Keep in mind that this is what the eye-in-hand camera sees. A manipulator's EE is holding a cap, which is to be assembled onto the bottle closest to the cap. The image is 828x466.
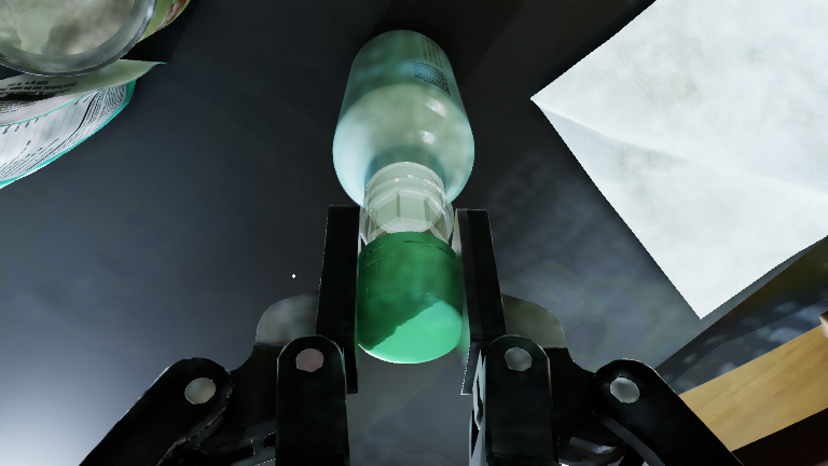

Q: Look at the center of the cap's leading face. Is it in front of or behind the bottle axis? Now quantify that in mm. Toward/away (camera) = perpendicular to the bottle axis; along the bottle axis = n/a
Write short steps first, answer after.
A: Leading end at [406, 269], bottle at [407, 253]
Gap along the axis ≈ 6.4 mm
Pushed straight on, it lands at [406, 256]
Its miss has a component of 2.2 px away from the viewer
Scale that way ≈ 3.53 px/mm
Offset = 2.2 / 3.53 = 0.6 mm
=> 0.6 mm behind
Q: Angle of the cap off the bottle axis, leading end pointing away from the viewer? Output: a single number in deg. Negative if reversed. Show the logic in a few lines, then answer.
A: If it were straight, the cap would be seen about 32° from end-on
It's seen about 46° from end-on
Its back end leans 46 - 32 = 14° away from the viewer, so its leading end points toward the viewer
=> -14
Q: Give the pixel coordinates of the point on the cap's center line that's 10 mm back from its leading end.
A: [408, 301]
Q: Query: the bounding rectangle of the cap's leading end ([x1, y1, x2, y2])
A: [353, 230, 459, 304]
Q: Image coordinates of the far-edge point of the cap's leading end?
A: [408, 304]
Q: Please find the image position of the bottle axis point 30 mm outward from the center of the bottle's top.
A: [409, 327]
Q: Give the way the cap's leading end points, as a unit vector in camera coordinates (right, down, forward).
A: [-0.03, -0.68, 0.73]
